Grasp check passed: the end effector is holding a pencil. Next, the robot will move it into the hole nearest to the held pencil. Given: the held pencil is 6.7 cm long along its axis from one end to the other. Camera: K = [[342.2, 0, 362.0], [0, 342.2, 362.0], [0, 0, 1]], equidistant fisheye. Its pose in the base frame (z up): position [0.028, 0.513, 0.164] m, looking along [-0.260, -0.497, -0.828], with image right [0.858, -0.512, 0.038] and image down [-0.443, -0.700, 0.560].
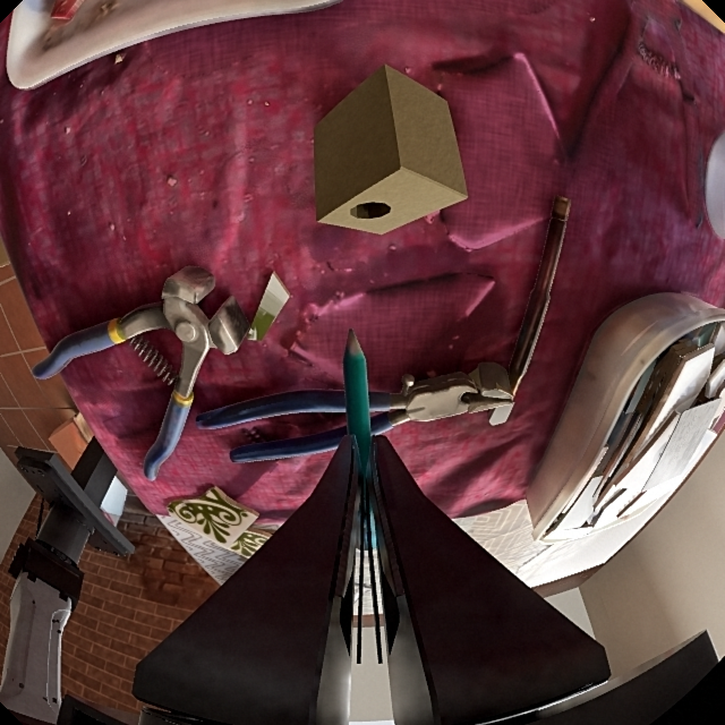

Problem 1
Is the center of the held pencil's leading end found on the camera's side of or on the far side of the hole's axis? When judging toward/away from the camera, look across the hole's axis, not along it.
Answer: far side

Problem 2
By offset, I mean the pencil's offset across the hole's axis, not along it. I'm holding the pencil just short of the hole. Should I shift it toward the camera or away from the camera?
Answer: I should shift it toward the camera.

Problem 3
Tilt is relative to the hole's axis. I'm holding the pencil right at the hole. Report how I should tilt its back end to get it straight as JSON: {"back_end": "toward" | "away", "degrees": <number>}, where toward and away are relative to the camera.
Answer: {"back_end": "away", "degrees": 4}

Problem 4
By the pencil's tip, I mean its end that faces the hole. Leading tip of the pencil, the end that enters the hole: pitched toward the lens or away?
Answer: Away

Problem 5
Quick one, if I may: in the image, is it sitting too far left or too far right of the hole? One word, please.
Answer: left

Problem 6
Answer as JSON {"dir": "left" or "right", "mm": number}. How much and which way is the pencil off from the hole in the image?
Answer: {"dir": "left", "mm": 8.3}

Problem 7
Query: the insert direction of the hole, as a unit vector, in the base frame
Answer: [0.38, 0.74, -0.55]

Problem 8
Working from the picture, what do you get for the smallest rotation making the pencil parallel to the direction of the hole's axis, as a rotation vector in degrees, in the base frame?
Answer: [4, -2, 0]

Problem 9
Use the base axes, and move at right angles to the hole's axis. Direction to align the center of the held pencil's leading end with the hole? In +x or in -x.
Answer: +x

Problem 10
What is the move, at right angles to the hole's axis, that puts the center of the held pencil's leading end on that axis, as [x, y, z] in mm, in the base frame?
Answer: [8.8, -1.0, 4.8]
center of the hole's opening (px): (370, 210)
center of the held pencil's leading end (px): (350, 328)
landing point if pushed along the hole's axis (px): (343, 220)
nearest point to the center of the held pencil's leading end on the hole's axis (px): (380, 325)
